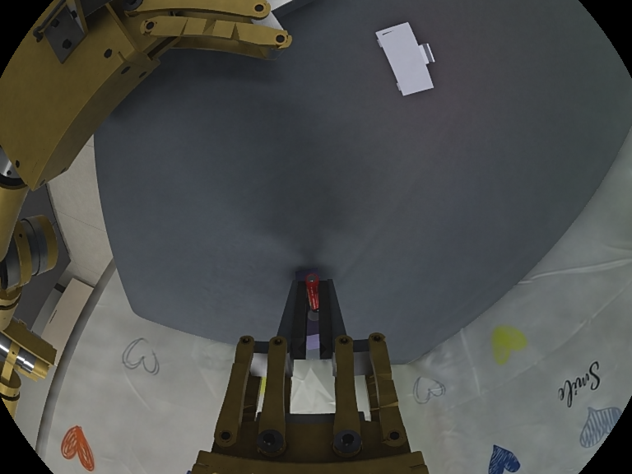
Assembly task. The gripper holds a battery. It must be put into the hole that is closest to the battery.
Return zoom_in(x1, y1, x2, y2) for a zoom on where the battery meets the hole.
zoom_in(280, 260, 380, 360)
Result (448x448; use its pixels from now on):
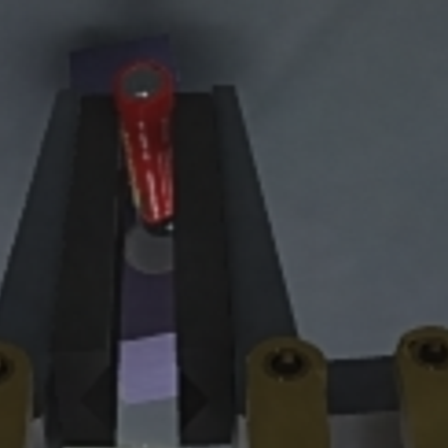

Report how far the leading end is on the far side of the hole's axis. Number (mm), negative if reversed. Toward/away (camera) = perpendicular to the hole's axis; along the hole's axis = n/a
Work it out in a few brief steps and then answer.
Leading end at (163, 219), hole at (155, 245)
Gap along the axis ≈ 1.2 mm
Pushed straight in, it lands at (163, 222)
Its miss has a component of 20.6 px farther from the camera
Scale that way ≈ 4.09 px/mm
Offset = 20.6 / 4.09 = 5.0 mm
Final answer: 5.0
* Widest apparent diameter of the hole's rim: 56 px
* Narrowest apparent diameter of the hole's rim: 48 px
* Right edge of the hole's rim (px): (183, 240)
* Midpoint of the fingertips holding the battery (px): (148, 144)
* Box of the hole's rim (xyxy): [127, 221, 183, 269]
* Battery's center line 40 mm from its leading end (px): (144, 97)
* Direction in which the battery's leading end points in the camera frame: [0.09, 0.76, 0.64]
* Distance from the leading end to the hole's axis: 5.6 mm
